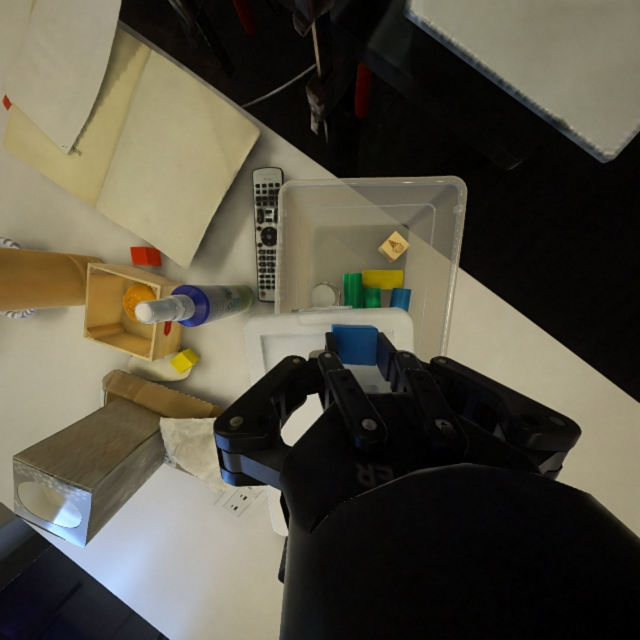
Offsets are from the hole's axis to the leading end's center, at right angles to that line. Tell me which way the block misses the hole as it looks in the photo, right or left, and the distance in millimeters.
Left, 6.7 millimeters

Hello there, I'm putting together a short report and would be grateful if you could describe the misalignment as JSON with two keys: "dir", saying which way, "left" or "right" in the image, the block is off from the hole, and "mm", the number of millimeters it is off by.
{"dir": "left", "mm": 6.7}

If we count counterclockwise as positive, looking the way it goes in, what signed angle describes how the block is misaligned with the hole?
-8°

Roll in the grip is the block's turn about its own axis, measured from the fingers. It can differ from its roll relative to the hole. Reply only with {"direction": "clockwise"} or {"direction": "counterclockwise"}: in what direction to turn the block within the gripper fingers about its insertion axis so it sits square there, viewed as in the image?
{"direction": "counterclockwise"}

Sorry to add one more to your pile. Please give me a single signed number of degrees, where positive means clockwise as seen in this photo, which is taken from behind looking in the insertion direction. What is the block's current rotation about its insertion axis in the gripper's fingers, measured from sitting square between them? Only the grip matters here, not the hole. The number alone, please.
7

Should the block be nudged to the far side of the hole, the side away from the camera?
No

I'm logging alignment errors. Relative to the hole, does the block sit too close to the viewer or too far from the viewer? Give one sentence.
It sits too far from the viewer.

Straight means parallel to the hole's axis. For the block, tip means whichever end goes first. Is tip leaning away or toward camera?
toward

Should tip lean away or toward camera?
away

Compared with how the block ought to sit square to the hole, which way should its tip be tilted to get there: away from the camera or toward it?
Away from the camera
